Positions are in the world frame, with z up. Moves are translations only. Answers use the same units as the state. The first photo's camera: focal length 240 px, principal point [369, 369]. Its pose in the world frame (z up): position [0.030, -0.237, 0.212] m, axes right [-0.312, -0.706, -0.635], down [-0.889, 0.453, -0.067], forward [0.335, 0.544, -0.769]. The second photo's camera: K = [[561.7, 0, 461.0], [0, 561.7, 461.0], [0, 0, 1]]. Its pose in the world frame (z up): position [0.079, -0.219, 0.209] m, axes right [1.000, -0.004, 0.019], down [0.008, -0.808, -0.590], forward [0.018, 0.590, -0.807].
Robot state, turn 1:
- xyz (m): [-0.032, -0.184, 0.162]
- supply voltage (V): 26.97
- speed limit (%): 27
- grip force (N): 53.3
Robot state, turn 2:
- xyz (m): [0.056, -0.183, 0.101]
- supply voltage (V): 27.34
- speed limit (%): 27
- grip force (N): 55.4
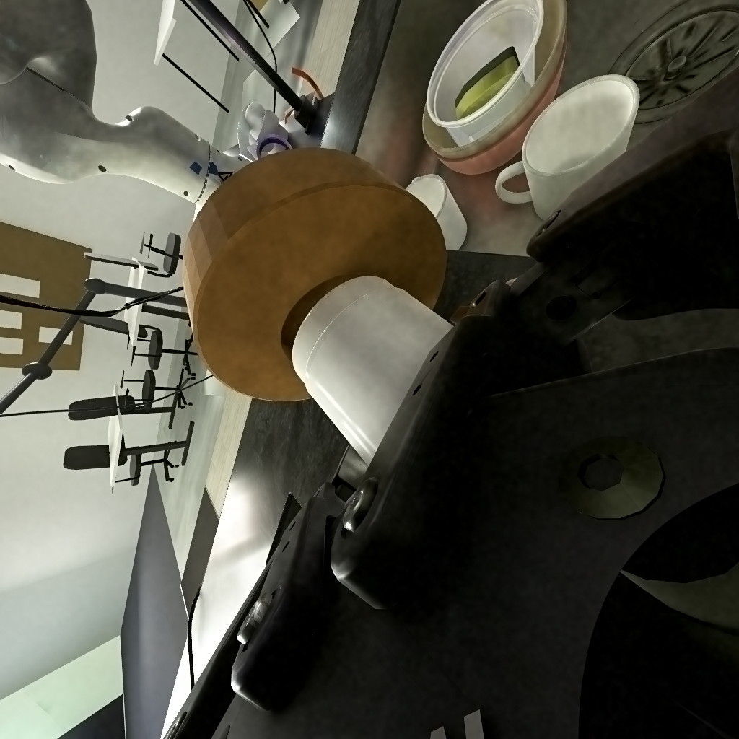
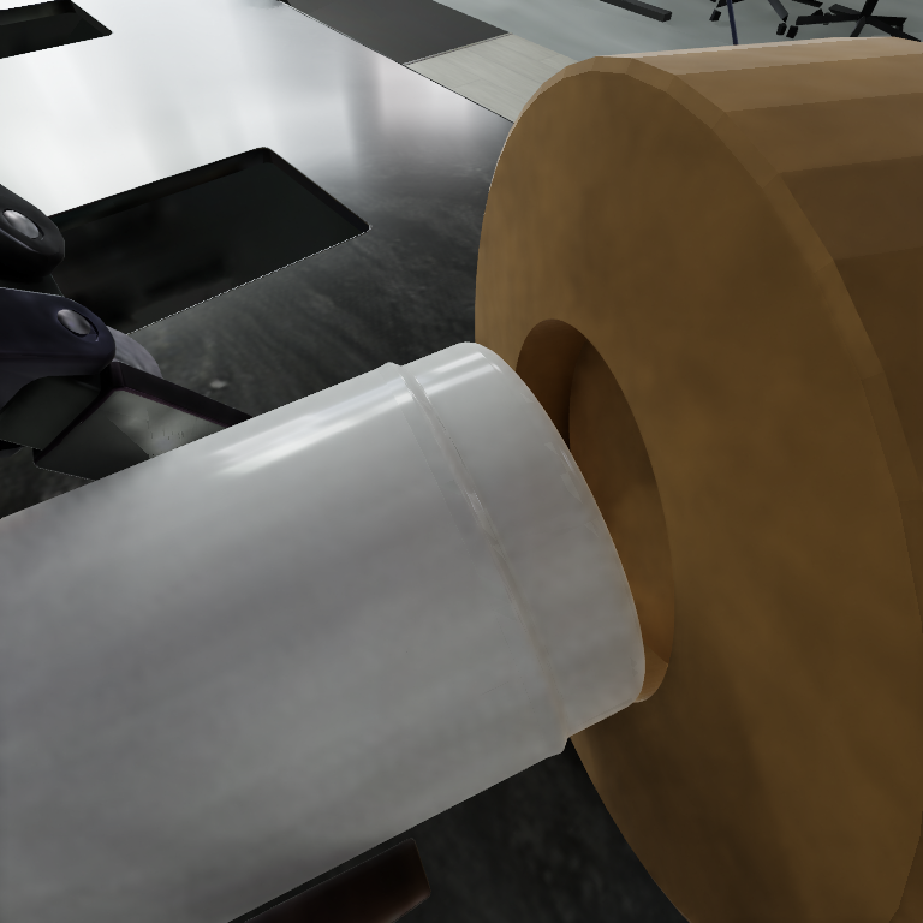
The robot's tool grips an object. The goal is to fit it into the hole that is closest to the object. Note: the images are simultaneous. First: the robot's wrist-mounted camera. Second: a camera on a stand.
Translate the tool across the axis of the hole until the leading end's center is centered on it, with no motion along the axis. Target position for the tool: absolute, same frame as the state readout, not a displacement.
[0.056, -0.181, 0.098]

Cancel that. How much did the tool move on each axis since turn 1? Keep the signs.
[0.088, 0.001, -0.061]

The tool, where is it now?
[0.056, -0.183, 0.101]

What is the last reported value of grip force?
55.4 N
